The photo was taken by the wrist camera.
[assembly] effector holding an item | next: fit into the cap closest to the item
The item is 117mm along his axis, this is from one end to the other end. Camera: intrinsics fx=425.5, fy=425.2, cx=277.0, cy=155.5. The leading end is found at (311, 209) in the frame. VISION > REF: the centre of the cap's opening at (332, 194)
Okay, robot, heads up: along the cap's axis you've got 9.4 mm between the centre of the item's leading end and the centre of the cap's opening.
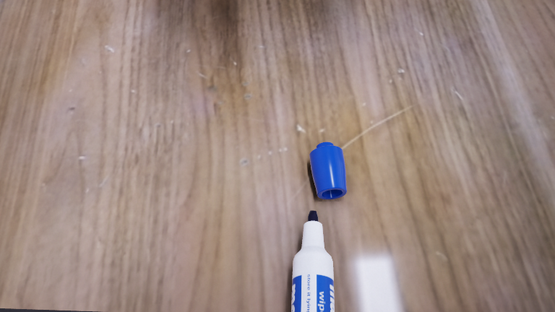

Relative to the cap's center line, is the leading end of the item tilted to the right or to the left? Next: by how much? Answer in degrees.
6° right
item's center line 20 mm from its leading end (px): (311, 247)
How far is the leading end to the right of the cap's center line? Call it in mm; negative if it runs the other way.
-11
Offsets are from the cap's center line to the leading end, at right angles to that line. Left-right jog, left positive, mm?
-11 mm
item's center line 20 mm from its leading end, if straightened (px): (317, 249)
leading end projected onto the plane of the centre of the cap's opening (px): (309, 191)
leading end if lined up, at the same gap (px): (334, 211)
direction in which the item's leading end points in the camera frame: [0.05, -0.81, 0.59]
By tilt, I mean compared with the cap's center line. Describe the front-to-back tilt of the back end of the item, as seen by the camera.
Leaning toward the camera
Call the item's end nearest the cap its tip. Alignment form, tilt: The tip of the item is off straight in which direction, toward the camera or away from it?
The tip is off straight by 9° away from the camera.
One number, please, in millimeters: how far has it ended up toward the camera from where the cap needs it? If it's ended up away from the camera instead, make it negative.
+7 mm
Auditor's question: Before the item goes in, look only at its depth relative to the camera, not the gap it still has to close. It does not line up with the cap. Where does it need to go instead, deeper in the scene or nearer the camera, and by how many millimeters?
Deeper in the scene, 7 mm
